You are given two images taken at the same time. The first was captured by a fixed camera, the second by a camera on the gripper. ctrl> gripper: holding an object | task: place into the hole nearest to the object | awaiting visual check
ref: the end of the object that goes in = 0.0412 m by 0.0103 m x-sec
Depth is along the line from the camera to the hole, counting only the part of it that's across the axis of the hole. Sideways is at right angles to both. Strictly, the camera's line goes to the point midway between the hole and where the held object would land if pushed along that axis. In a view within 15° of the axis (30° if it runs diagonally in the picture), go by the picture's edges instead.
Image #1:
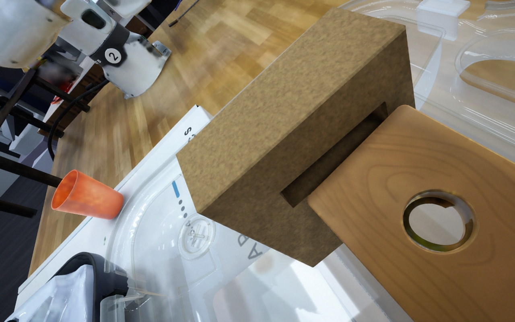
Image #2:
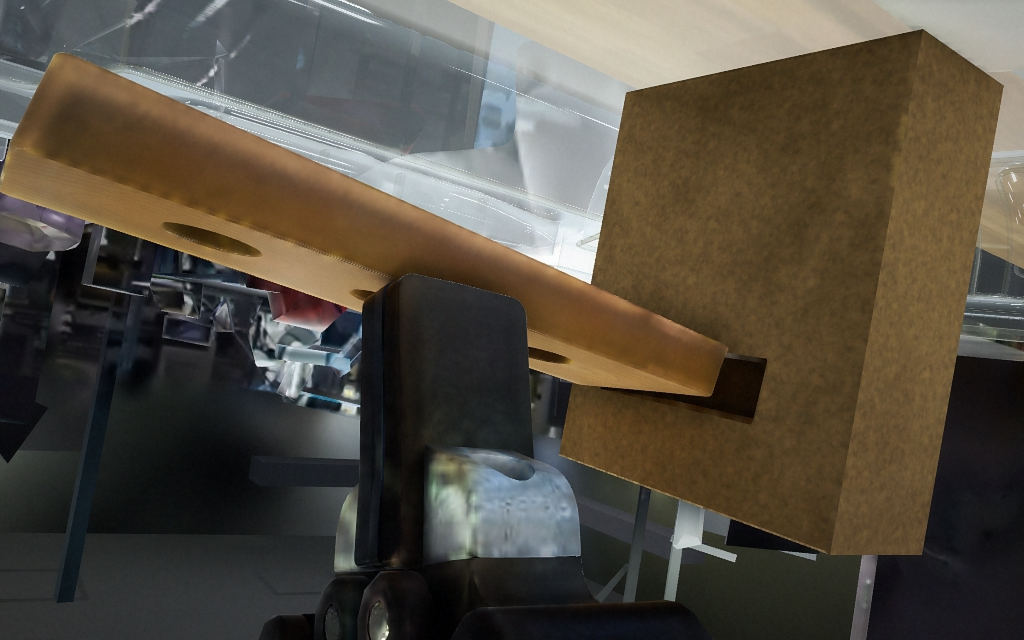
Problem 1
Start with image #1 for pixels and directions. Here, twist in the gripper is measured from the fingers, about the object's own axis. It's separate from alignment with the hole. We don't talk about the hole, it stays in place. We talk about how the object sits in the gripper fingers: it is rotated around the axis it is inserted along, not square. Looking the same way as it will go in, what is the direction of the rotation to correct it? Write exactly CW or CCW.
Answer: CCW

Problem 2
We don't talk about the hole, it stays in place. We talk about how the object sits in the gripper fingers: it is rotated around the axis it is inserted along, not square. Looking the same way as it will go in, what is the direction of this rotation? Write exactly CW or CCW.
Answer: CW

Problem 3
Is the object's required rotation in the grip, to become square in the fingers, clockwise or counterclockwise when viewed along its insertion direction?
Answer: Counterclockwise

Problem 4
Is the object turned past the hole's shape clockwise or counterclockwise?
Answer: counterclockwise

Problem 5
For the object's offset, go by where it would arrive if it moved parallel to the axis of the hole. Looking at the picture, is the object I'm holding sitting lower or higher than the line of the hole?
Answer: higher

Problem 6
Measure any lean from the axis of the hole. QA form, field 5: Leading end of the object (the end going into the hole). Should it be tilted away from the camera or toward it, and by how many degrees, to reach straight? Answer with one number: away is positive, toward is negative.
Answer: 9°

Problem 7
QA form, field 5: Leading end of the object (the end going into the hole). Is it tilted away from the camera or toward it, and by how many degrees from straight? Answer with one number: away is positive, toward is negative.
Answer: -9°

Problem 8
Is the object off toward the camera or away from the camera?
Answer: away from the camera

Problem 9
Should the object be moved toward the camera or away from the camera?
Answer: toward the camera
